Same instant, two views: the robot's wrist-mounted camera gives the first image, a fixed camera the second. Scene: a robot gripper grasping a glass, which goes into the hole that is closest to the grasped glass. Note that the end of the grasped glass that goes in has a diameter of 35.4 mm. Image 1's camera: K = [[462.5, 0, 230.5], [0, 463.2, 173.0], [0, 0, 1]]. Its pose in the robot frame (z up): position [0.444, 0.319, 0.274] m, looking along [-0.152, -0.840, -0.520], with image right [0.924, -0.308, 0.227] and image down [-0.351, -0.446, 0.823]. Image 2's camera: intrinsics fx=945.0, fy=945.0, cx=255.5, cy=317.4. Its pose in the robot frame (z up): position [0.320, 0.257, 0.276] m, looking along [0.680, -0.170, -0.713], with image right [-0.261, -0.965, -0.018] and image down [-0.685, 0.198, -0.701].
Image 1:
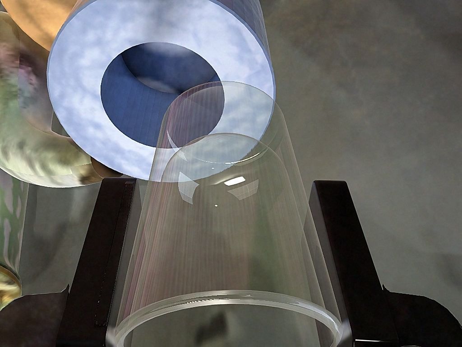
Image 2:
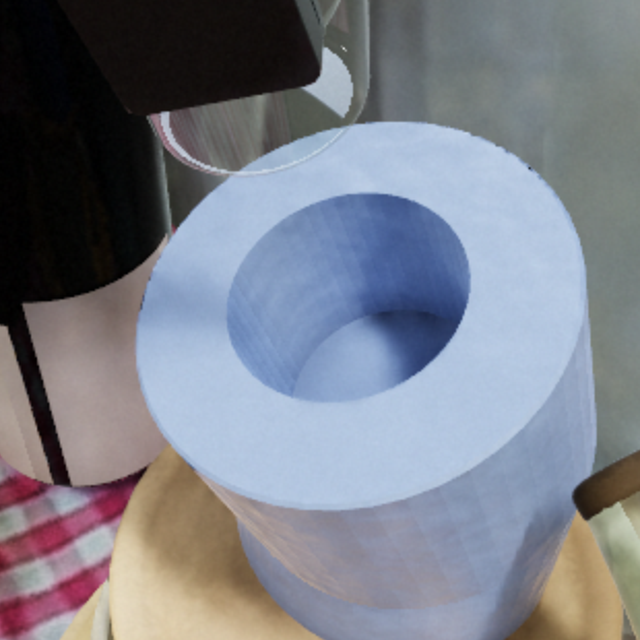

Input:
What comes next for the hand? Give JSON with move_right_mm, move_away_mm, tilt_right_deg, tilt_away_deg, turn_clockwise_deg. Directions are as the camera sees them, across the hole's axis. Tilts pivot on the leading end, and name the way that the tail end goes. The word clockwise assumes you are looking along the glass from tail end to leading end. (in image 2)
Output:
{"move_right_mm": -0.2, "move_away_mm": -18.7, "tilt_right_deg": -7, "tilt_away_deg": 2, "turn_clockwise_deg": 0}
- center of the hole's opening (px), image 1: (163, 99)
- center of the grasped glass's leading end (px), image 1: (223, 126)
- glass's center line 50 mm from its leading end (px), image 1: (228, 317)
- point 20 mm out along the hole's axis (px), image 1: (156, 140)
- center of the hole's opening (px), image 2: (343, 291)
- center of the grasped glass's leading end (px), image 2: (261, 100)
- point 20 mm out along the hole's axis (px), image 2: (305, 205)
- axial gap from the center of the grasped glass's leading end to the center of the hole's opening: 23 mm
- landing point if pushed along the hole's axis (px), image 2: (306, 203)
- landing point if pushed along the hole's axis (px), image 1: (222, 80)
